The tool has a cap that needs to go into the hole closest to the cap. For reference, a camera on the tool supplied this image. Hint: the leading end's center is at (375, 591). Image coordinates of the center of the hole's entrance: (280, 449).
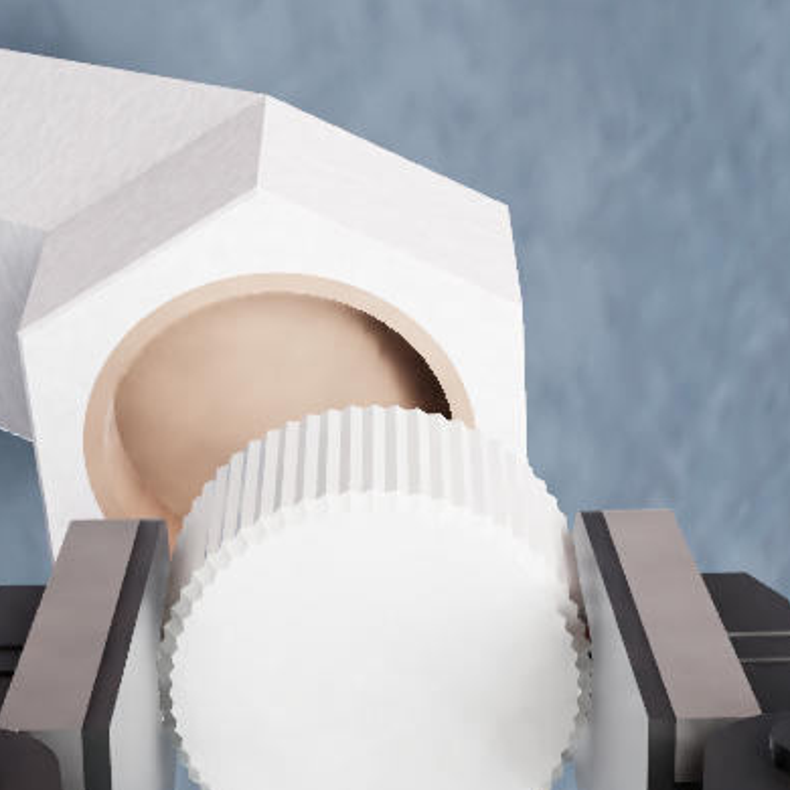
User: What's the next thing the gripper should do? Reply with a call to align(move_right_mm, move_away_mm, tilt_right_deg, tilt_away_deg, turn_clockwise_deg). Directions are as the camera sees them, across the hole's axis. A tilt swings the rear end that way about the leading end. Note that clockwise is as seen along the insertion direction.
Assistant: align(-8.3, 11.4, 1, 5, 0)

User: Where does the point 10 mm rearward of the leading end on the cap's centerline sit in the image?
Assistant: (374, 662)

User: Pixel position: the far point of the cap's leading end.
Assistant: (367, 765)

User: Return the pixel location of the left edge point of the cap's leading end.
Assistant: (169, 584)

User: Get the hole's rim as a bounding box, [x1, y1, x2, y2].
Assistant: [105, 293, 455, 594]

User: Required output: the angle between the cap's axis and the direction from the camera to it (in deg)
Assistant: 30°

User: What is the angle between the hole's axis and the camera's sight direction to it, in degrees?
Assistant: 31°

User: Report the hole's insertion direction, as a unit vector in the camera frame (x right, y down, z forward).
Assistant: [0.00, -0.45, 0.89]

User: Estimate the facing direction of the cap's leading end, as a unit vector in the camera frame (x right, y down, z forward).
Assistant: [0.00, -0.38, 0.93]

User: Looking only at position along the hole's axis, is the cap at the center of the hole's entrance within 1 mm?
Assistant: No

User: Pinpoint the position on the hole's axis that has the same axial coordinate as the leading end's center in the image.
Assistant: (262, 710)

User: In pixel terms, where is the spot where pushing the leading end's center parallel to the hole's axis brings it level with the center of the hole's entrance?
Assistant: (372, 344)

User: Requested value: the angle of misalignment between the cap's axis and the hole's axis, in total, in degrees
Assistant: 5°
